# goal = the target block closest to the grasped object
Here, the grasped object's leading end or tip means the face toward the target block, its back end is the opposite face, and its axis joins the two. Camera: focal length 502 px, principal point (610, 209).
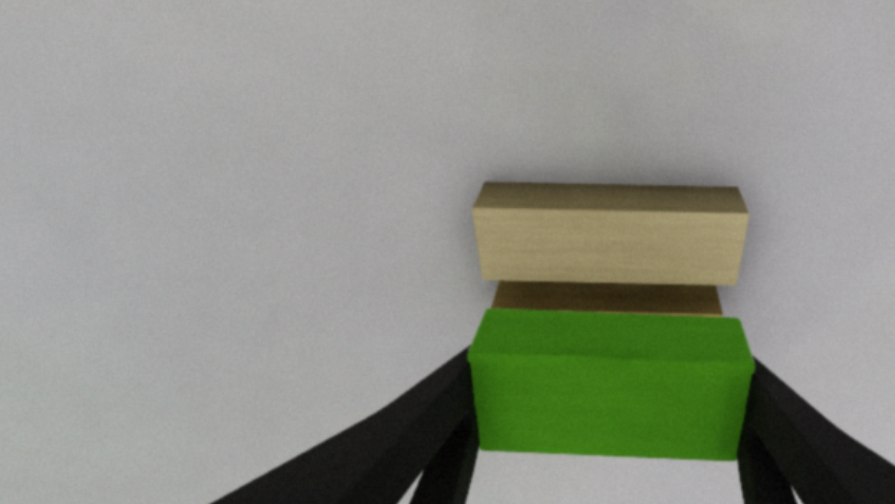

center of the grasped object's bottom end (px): (611, 360)
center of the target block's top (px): (609, 248)
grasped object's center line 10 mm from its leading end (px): (609, 393)
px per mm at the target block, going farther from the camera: 3.0
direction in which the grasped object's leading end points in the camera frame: [0.03, -0.43, 0.90]
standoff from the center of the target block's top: 30.2 mm
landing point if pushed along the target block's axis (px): (612, 277)
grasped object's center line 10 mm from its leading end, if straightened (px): (610, 396)
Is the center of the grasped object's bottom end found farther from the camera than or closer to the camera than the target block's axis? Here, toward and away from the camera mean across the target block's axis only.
farther
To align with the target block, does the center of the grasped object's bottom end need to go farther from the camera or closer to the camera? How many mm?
10.0 mm closer
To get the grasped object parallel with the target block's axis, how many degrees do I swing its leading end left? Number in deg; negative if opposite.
1
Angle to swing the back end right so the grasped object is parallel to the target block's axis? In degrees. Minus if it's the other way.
1
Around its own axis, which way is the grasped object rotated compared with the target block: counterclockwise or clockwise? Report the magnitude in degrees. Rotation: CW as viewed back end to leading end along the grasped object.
0°
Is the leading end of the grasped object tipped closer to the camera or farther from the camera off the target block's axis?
farther
